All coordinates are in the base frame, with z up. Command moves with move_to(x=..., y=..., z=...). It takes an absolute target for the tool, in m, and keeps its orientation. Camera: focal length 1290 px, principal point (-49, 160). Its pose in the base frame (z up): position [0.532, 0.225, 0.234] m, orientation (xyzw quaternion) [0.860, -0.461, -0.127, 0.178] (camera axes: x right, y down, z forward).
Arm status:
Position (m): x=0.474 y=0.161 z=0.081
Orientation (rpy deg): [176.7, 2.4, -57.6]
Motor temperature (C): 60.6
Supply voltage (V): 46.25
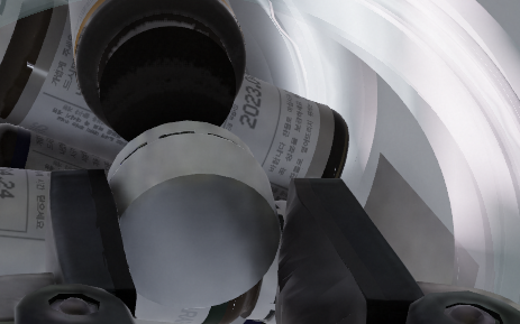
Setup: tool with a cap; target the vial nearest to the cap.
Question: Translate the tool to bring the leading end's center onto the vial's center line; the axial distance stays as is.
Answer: move_to(x=0.483, y=0.169, z=0.081)

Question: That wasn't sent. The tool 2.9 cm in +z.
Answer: move_to(x=0.474, y=0.161, z=0.110)
